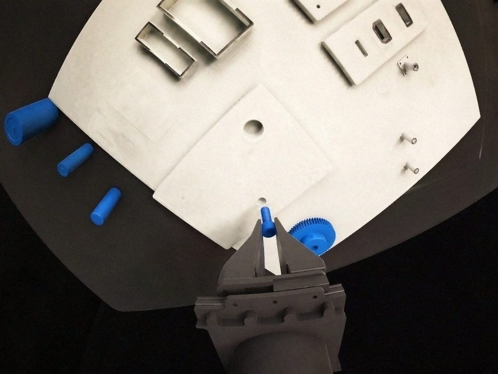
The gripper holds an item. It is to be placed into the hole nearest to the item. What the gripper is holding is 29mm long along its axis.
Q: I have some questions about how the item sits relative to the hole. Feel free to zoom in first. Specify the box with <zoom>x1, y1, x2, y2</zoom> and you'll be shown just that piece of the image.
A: <zoom>200, 160, 300, 260</zoom>
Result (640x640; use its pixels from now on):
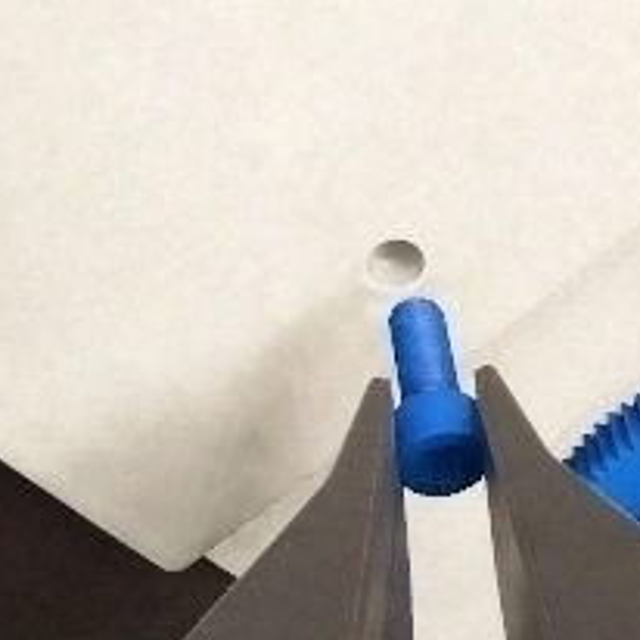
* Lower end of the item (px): (416,318)
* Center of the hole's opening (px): (395,264)
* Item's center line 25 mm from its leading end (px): (439,445)
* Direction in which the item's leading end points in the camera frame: [-0.07, -0.59, 0.81]
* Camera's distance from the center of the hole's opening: 22.4 cm
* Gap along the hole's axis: 18.6 mm
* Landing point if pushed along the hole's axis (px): (404,245)
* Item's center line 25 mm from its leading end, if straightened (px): (435,433)
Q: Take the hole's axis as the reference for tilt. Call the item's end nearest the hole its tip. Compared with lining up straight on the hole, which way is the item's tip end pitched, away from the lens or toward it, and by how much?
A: Toward the lens, 5°
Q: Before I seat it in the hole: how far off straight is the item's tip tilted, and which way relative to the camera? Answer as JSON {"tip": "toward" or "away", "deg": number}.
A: {"tip": "toward", "deg": 5}
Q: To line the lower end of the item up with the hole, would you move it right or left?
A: Left
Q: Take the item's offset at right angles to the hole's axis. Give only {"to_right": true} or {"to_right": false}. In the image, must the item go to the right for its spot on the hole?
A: {"to_right": false}
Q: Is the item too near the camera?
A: Yes
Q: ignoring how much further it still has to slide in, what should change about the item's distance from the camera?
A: make it farther
